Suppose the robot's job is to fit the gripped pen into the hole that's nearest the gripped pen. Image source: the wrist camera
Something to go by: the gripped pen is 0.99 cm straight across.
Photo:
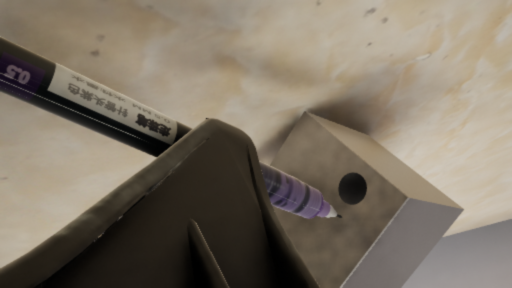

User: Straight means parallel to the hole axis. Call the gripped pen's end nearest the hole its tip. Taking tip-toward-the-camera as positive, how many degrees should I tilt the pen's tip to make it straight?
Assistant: -8 degrees
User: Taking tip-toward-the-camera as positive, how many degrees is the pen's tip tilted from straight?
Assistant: 8 degrees
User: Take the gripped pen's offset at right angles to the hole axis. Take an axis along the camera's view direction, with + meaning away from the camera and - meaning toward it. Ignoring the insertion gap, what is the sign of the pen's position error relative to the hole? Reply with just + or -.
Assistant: +
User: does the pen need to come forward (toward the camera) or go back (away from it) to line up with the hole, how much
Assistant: forward, 1.0 mm
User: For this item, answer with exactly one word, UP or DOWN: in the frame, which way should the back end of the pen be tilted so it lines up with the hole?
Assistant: DOWN
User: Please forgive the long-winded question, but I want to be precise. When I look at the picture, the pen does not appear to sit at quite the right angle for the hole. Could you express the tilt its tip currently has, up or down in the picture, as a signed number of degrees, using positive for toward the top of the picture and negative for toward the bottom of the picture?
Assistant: -11°
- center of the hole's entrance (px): [352, 188]
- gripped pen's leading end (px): [341, 217]
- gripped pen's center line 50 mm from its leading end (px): [224, 164]
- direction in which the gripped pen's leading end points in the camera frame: [0.72, 0.36, 0.60]
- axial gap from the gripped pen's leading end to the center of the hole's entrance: 0.0023 m
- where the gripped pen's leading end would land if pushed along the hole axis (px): [345, 217]
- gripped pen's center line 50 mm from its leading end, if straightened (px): [233, 205]
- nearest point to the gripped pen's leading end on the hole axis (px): [348, 187]
